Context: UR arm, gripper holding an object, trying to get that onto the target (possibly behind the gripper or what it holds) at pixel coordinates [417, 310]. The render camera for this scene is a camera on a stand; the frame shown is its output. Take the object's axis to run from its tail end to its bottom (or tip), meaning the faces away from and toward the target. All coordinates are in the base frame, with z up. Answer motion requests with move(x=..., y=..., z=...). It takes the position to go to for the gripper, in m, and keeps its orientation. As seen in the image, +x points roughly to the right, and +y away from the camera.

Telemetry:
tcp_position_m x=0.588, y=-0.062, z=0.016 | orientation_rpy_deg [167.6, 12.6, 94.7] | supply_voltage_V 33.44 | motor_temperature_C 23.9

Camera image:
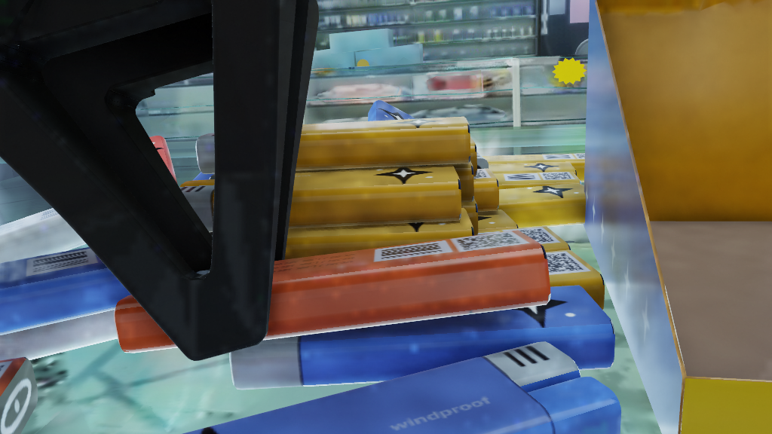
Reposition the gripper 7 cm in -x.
move(x=0.518, y=-0.062, z=0.016)
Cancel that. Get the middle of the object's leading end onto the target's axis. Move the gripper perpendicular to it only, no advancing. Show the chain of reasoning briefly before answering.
Now at x=0.588, y=-0.062, z=0.016
Move by x=0.016, y=0.015, z=0.000
x: 0.588 + 0.016 = 0.604
y: -0.062 + 0.015 = -0.047
z: 0.016 + 0.000 = 0.016
=> move(x=0.604, y=-0.047, z=0.016)
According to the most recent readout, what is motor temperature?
23.9 C
